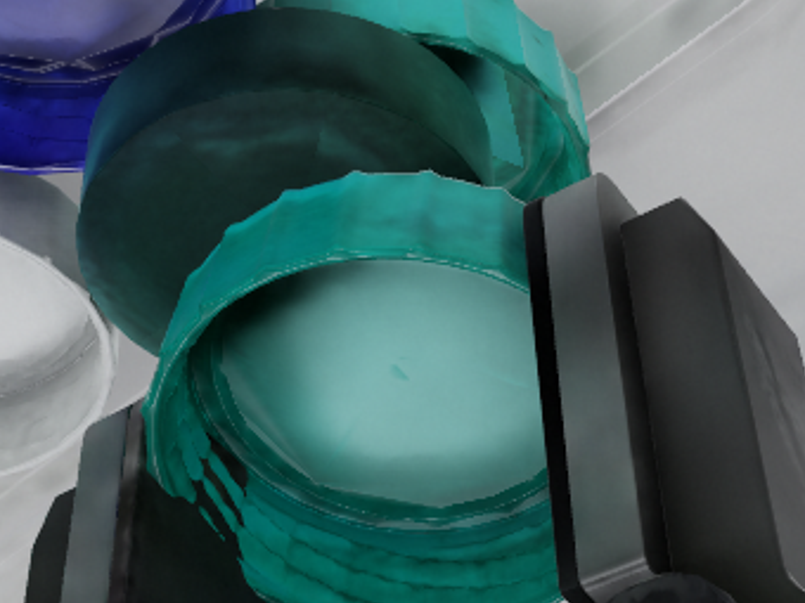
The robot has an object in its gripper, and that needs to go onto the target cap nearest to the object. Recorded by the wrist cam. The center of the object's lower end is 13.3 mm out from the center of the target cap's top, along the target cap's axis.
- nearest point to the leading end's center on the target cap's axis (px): (284, 361)
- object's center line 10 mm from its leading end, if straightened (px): (412, 453)
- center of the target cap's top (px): (288, 250)
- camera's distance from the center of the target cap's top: 17.6 cm
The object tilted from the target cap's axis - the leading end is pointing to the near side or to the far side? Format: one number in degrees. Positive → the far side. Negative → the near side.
+8
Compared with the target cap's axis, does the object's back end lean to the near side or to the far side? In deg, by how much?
near side, 8°
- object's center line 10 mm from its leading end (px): (399, 440)
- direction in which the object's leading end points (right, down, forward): [0.08, -0.49, 0.87]
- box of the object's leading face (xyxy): [175, 161, 645, 534]
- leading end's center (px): (409, 359)
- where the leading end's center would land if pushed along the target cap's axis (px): (405, 249)
